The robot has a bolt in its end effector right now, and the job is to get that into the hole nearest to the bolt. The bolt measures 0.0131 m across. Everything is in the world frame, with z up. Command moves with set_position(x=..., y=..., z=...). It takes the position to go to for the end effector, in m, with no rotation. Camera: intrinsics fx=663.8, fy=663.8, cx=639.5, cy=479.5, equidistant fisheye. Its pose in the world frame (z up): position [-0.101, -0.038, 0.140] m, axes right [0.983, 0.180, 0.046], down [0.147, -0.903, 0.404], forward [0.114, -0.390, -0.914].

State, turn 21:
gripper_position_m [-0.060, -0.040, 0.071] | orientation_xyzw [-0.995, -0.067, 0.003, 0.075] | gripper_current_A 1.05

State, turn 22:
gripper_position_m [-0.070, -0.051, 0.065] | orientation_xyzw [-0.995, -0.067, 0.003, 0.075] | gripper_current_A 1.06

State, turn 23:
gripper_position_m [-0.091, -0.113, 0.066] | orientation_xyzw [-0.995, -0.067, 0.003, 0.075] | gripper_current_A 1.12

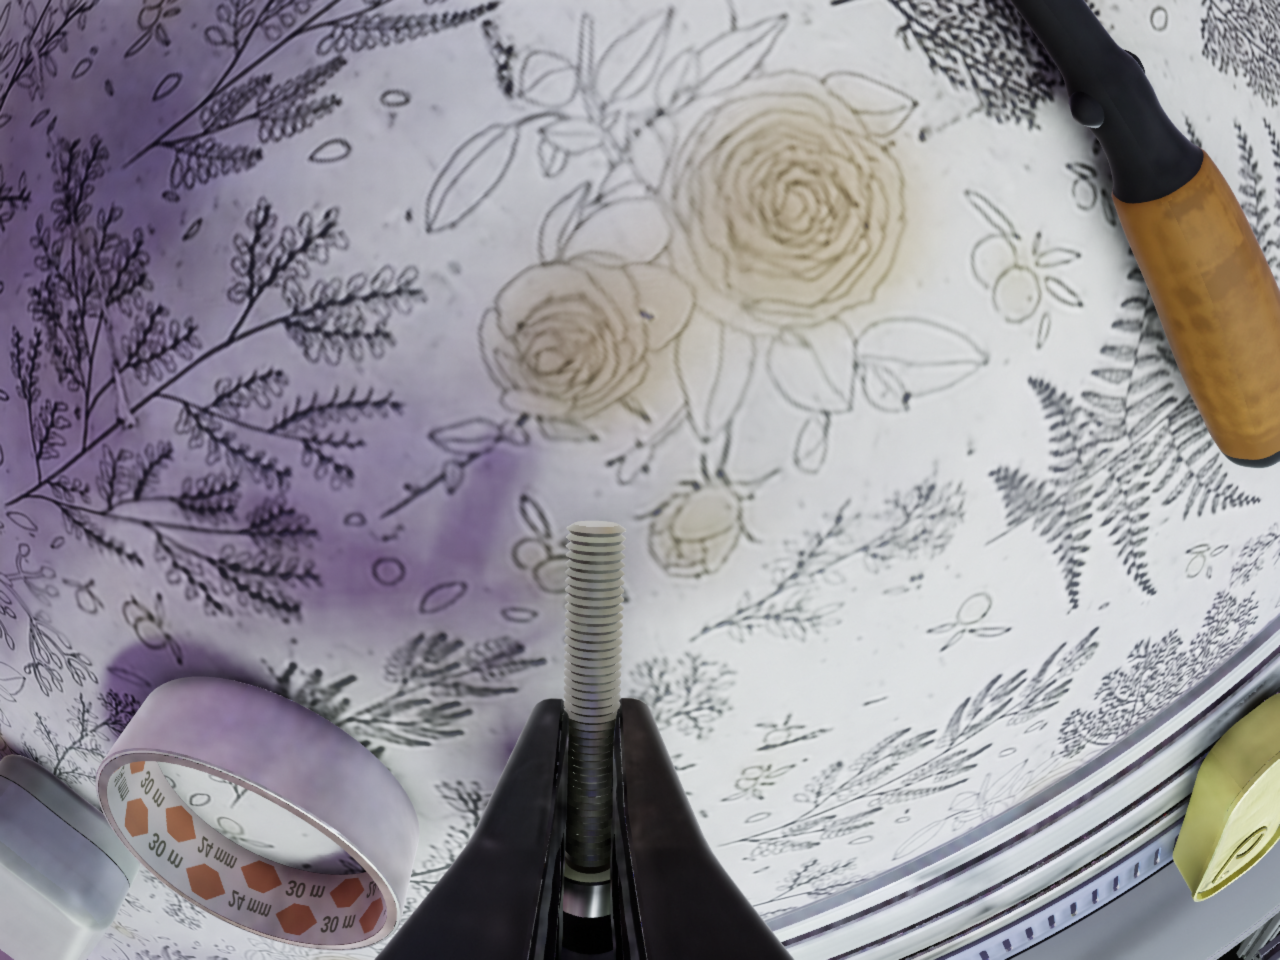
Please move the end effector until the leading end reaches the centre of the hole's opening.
set_position(x=-0.090, y=-0.120, z=0.066)

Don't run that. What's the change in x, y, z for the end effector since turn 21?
[-0.031, -0.073, -0.005]
